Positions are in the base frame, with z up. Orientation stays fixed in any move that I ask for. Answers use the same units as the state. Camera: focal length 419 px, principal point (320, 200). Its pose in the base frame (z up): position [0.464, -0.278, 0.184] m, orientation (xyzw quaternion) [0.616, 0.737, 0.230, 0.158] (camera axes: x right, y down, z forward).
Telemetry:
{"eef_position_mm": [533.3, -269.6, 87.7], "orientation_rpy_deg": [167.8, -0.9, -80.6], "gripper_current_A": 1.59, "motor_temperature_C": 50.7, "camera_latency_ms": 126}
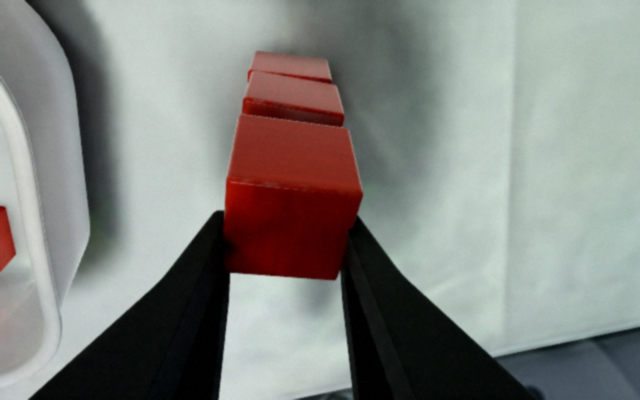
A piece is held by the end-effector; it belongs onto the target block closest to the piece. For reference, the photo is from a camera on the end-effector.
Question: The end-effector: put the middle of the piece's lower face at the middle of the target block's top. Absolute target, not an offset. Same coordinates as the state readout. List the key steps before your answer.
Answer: Now at [533.3, -269.6, 87.7]
Move by [0.1, -0.2, -9.0]
x: 533.3 + 0.1 = 533.4
y: -269.6 - 0.2 = -269.8
z: 87.7 - 9.0 = 78.7
Answer: [533.4, -269.8, 78.7]
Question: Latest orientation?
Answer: [167.8, -0.9, -80.6]
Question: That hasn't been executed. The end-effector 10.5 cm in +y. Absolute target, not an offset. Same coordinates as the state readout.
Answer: [533.3, -164.6, 87.7]
